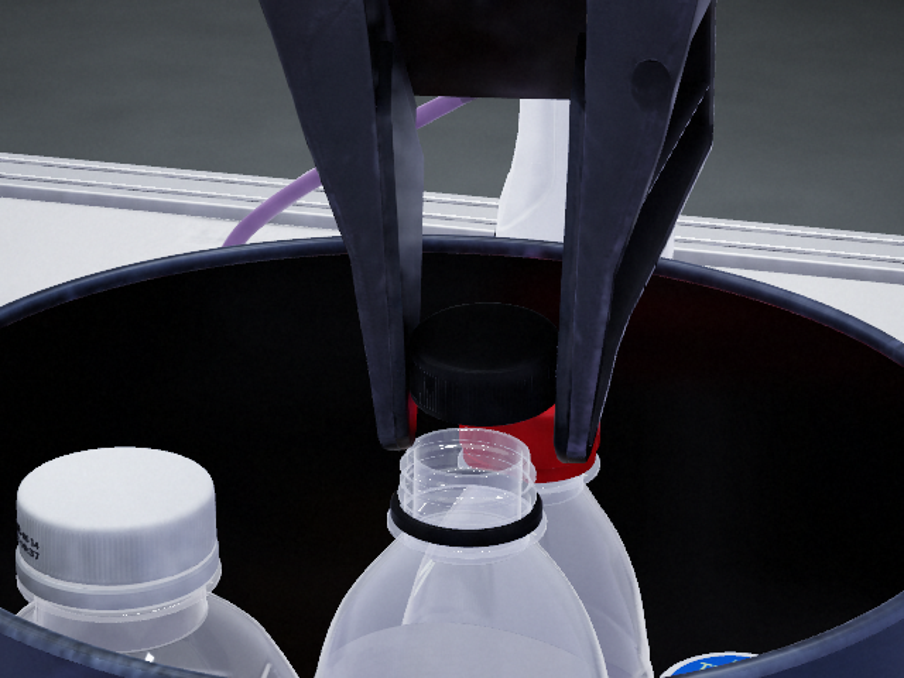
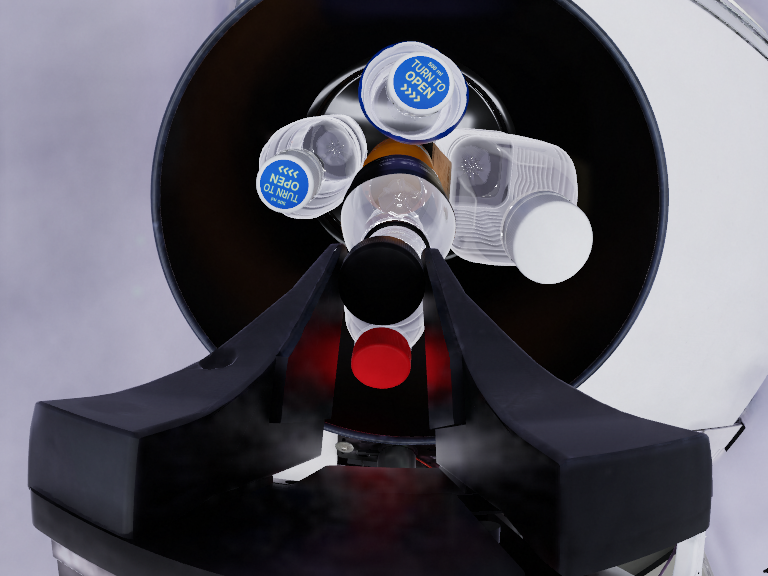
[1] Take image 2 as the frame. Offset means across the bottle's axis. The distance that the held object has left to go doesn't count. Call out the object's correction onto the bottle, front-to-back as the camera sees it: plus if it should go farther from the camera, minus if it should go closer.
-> +2 mm
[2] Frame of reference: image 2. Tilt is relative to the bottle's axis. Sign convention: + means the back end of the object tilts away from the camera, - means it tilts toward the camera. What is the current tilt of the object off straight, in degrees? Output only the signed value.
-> -8
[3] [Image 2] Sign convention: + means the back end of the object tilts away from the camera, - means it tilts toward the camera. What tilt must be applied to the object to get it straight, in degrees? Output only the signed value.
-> +8
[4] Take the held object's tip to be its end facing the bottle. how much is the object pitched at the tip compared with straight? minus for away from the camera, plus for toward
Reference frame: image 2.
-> -8°
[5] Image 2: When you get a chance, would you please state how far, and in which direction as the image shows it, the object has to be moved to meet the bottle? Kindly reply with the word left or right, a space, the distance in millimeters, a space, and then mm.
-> right 4 mm
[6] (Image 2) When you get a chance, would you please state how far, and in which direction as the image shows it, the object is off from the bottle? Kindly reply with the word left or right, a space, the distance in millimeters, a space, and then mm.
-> left 4 mm
